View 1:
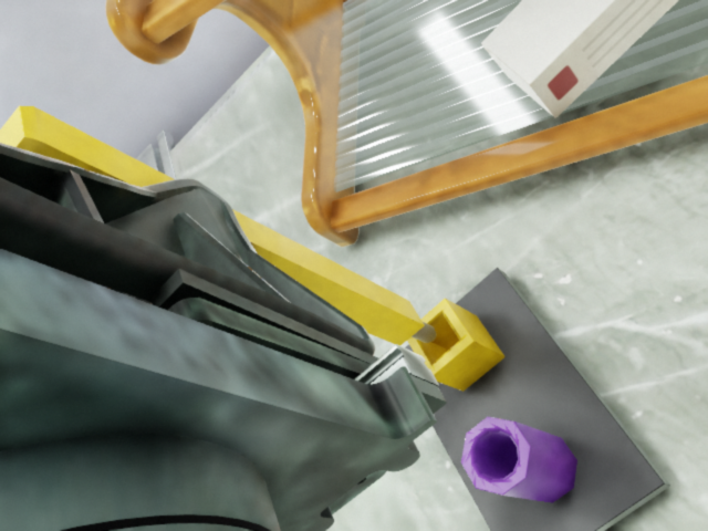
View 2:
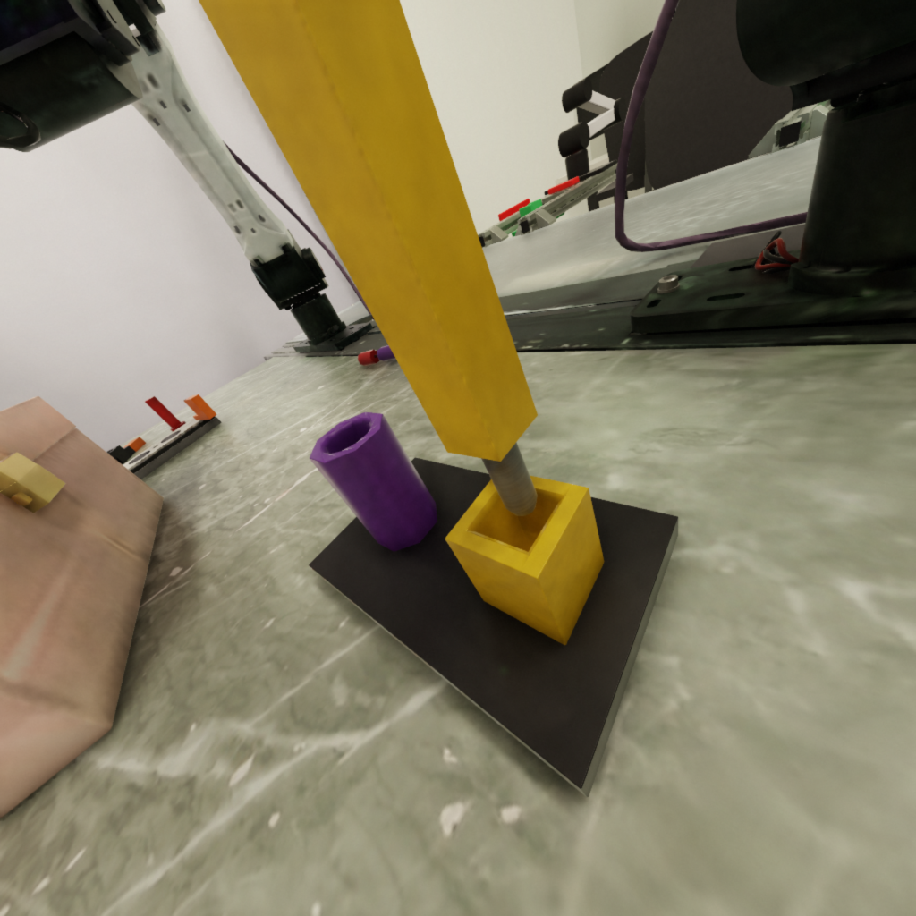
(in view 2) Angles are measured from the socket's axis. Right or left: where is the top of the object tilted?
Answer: left
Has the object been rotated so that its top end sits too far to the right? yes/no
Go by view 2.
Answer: no
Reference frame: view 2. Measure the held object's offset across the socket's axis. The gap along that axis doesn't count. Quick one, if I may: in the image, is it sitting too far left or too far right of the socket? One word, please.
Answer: right
